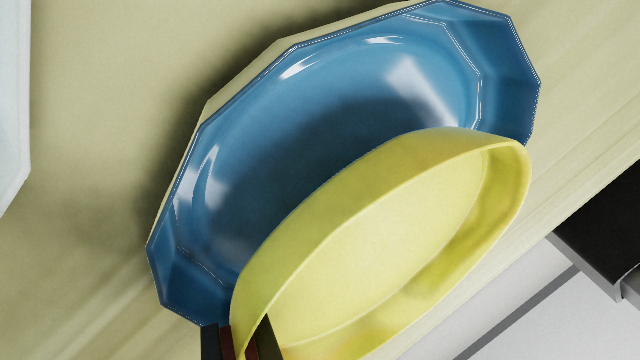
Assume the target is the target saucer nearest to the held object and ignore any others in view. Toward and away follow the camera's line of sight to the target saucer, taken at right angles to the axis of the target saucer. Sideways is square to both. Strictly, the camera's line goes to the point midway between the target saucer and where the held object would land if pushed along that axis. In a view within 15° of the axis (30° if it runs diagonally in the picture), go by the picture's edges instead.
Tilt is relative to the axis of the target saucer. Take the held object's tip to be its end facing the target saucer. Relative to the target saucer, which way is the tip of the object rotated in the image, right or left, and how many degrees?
Left, 4 degrees
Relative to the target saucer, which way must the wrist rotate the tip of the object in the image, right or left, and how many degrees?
Right, 4 degrees
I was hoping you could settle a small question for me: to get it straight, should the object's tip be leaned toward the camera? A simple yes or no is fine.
No
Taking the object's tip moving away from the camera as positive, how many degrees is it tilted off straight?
-5°
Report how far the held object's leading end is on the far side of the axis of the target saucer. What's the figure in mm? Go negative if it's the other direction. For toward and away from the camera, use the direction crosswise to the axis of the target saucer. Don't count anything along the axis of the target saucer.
5.8
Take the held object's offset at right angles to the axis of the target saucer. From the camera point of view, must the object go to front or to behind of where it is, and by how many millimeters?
To front, 5.8 mm
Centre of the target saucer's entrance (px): [370, 213]
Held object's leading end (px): [368, 247]
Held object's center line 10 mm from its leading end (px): [386, 270]
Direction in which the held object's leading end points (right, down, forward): [-0.52, -0.64, 0.57]
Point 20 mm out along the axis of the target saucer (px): [405, 258]
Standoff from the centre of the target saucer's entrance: 6.8 mm
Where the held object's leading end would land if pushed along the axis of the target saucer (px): [357, 233]
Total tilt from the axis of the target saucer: 6 deg
